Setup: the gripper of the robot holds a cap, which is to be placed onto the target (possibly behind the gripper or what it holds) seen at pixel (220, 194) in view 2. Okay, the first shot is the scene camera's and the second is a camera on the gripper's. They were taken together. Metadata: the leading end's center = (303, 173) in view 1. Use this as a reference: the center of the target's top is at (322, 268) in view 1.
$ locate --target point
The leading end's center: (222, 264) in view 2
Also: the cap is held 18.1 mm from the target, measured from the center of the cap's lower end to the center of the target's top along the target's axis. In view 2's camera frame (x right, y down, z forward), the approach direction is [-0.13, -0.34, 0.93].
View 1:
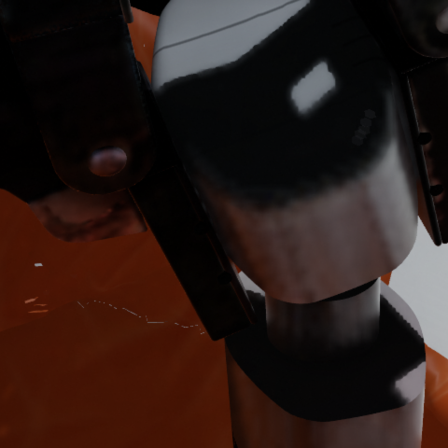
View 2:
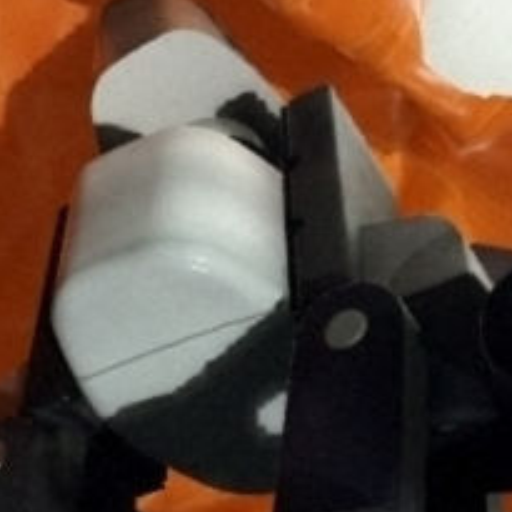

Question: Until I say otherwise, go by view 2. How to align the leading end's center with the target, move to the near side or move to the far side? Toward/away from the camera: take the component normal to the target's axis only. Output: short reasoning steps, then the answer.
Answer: View 2: leading end at (222, 264), target at (220, 194)
View 1: leading end at (303, 173), target at (322, 268)
Let g be the gap along the axis, d the offset away from view 2's camera, and s the offset to the right in view 2
s ≈ -2.7 mm
In view 2 it looks 8.6 mm out along the axis: 0.32 g + 0.95 d + 0.03 s = 8.6
In view 1 it looks 13.6 mm out along the axis: 0.84 g - 0.53 d + 0.01 s = 13.6
Solving: g = 18.1 mm, d = 3.0 mm
So: near side
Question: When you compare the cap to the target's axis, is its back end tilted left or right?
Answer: left
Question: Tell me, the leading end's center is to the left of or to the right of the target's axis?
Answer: left
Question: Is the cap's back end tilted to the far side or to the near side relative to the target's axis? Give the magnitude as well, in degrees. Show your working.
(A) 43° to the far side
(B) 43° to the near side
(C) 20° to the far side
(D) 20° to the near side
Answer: Leading end at (222, 264)
20 mm back along its center line: (219, 386)
If it were straight, that would be at (241, 330)
The difference has a component of 54.4 px to the far side
At about 7.89 px/mm, that's 54.4 / 7.89 = 6.9 mm
Its back end leans asin(6.9 / 20) = 20° that way, so its leading end points to the near side
So: C
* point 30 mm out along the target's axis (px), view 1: (320, 88)
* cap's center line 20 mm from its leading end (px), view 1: (267, 73)
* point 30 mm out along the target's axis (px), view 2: (247, 270)
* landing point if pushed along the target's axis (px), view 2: (209, 219)
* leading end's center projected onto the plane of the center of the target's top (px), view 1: (305, 279)
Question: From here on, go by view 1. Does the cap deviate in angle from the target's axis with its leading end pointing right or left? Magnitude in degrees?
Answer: right, 12°
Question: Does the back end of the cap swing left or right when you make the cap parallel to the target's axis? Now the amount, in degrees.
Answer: right, 12°
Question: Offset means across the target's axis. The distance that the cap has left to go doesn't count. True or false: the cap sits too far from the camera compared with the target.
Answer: False
